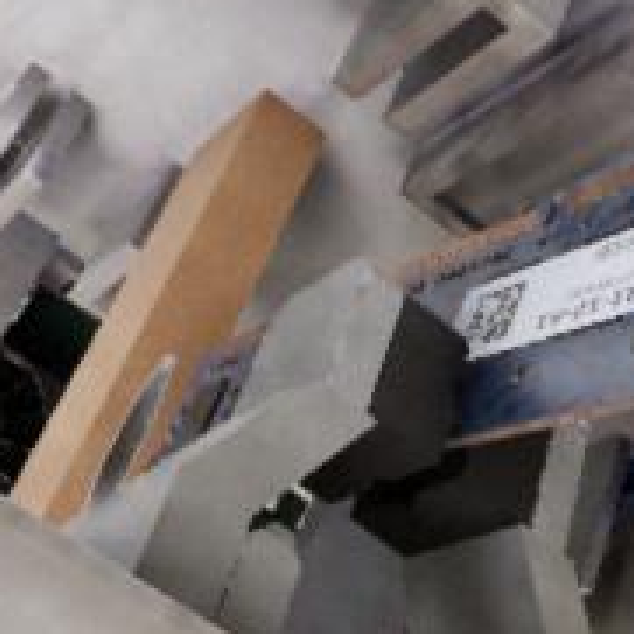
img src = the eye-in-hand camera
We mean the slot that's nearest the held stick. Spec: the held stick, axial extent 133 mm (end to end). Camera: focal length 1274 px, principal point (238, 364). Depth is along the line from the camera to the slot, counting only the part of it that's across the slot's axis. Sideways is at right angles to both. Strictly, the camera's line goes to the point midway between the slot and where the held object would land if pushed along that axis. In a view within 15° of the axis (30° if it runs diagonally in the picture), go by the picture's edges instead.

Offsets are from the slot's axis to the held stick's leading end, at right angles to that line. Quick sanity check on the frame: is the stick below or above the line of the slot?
Below
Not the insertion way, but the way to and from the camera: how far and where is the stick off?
2 mm too far from the camera
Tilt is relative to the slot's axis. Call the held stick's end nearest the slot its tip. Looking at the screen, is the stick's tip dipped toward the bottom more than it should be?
No
